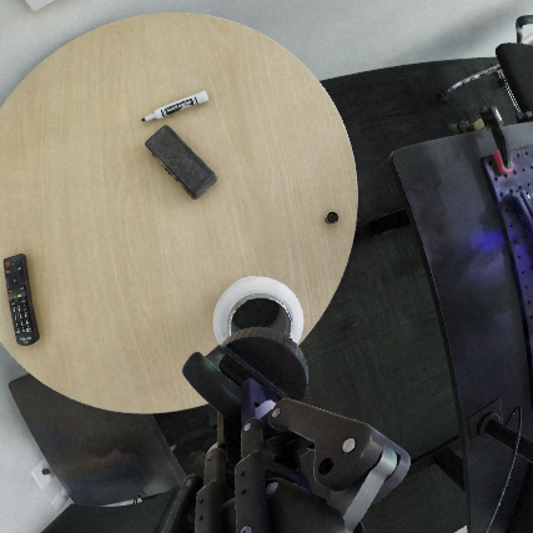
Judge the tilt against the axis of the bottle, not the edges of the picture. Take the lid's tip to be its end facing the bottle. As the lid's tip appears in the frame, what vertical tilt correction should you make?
Tip tilted down
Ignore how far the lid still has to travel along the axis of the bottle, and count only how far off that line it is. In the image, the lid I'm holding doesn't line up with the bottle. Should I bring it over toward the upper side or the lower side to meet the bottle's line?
upper
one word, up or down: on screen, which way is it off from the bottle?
down
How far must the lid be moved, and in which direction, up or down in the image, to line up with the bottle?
22.3 mm up
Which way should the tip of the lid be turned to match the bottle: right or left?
Left
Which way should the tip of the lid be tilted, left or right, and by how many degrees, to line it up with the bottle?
Left, 9 degrees
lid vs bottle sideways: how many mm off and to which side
3.4 mm, left
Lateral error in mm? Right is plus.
-3.4 mm
